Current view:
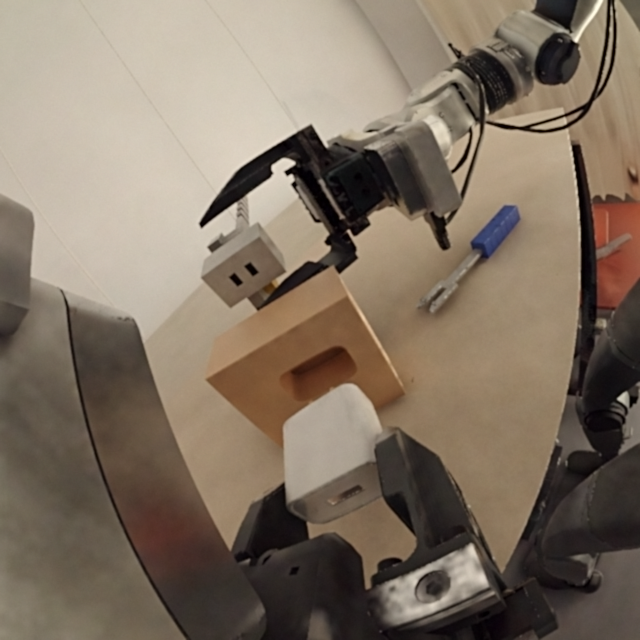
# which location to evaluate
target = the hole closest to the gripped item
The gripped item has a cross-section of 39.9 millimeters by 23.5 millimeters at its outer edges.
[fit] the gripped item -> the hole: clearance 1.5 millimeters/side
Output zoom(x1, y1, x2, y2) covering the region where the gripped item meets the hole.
zoom(130, 240, 450, 560)
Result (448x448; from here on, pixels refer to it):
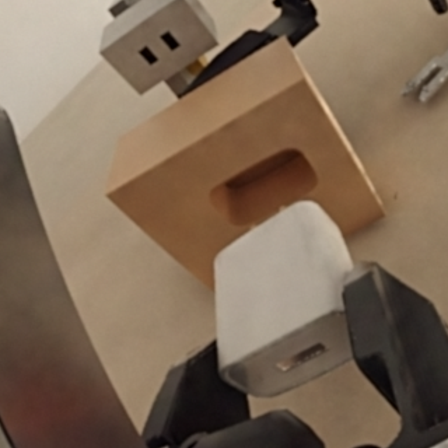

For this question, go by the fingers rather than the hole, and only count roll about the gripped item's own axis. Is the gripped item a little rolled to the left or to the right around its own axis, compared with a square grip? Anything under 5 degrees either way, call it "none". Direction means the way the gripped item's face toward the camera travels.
none

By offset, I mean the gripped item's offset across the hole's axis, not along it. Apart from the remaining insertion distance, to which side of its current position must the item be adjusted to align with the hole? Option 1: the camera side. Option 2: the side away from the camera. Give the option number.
2

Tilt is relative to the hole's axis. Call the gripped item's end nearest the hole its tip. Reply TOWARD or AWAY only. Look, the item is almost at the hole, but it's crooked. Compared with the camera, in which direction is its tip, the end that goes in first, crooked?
AWAY

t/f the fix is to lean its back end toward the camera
false

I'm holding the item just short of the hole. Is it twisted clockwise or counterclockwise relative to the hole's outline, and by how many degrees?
Counterclockwise, 5.5 degrees.

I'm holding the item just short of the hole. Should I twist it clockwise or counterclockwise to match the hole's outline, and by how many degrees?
Clockwise, 5.5 degrees.
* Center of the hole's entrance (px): (263, 189)
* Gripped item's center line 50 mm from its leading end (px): (293, 328)
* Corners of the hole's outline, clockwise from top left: (200, 193), (294, 141), (324, 184), (236, 231)
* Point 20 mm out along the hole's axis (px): (271, 223)
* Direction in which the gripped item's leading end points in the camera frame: [-0.11, -0.39, 0.91]
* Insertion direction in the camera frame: [-0.14, -0.49, 0.86]
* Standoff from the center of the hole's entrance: 23 mm
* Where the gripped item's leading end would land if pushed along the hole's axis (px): (262, 179)
